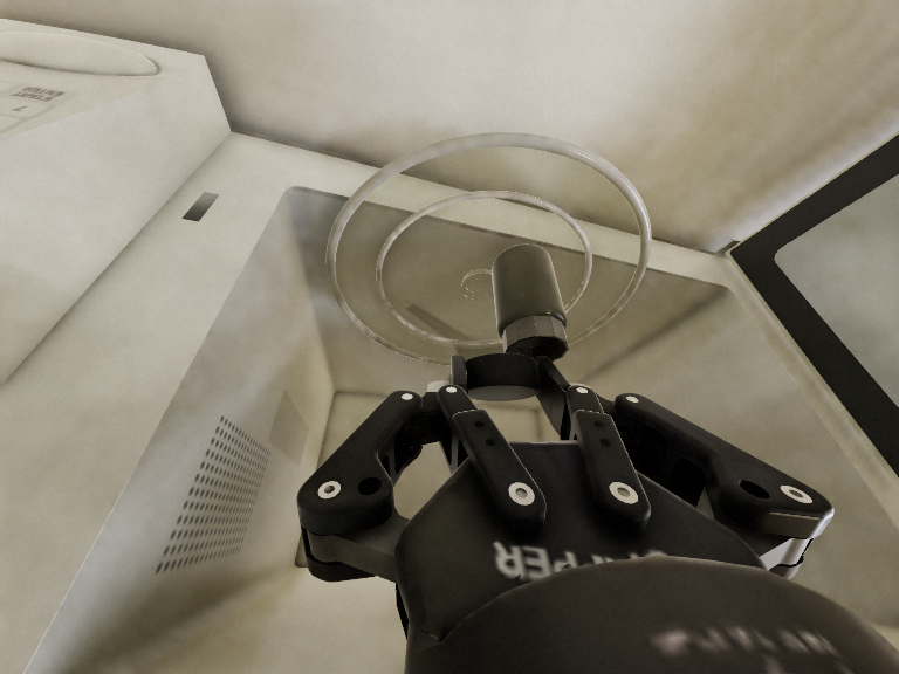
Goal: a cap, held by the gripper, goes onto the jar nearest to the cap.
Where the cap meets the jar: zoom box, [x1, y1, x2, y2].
[440, 240, 670, 470]
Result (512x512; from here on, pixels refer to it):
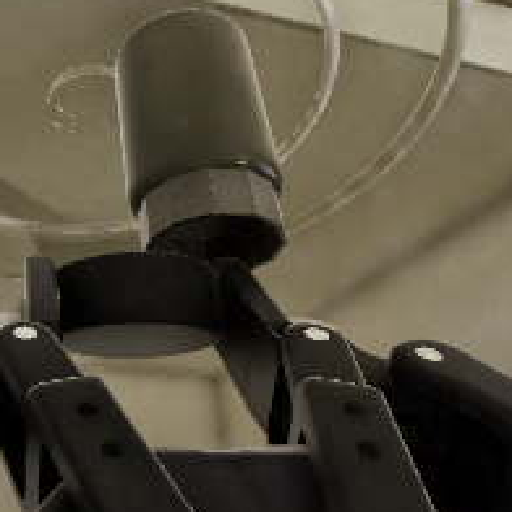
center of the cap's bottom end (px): (130,277)
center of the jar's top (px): (213,249)
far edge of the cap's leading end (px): (139,299)
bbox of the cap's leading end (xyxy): [48, 248, 217, 300]
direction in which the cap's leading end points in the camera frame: [0.01, -0.92, 0.40]
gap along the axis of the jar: 8.2 mm
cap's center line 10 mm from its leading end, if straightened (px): (134,313)
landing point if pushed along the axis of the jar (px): (128,249)
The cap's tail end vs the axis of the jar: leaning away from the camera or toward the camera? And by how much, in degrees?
away, 9 degrees
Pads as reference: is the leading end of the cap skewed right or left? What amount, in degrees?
0 degrees
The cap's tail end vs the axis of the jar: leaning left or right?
left
